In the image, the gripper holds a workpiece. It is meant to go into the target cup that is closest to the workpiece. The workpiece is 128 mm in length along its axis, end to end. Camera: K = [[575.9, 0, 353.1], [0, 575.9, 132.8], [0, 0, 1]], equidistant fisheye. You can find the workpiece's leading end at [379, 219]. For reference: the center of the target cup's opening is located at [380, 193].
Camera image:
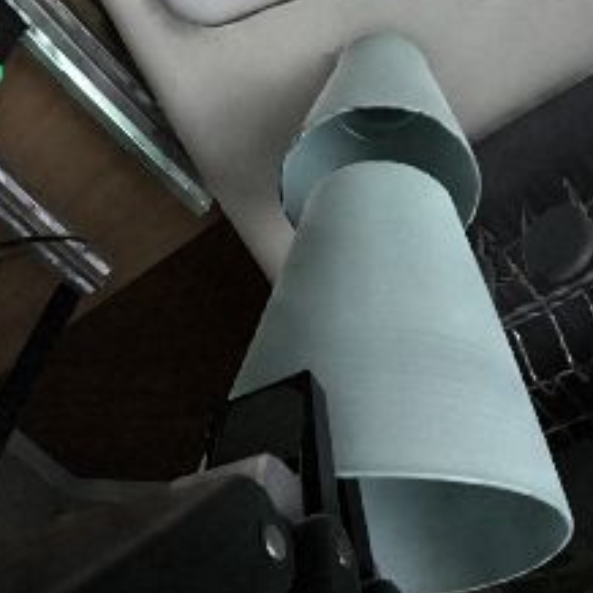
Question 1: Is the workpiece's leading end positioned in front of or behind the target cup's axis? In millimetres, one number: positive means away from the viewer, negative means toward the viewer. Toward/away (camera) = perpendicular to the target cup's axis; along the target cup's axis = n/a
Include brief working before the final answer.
Leading end at [379, 219], target cup at [380, 193]
Gap along the axis ≈ 31.4 mm
Pushed straight in, it lands at [381, 173]
Its miss has a component of 20.5 px toward the viewer
Scale that way ≈ 1.9 px/mm
Offset = 20.5 / 1.9 = 10.8 mm
Final answer: -10.8
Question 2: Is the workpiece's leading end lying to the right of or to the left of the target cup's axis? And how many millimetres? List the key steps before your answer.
Leading end at [379, 219], target cup at [380, 193]
Gap along the axis ≈ 31.4 mm
Pushed straight in, it lands at [381, 173]
Its miss has a component of 0.6 px to the right
Scale that way ≈ 2.33 px/mm
Offset = 0.6 / 2.33 = 0.3 mm
Final answer: right, 0.3 mm
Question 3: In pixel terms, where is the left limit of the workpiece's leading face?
[306, 217]
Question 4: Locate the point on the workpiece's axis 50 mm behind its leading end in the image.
[378, 317]
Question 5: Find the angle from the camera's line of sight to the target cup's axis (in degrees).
36°
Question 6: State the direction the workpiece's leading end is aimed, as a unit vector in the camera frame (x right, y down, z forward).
[0.04, -0.49, 0.87]
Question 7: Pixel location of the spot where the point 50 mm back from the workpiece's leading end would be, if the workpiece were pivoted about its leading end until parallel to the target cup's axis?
[376, 319]
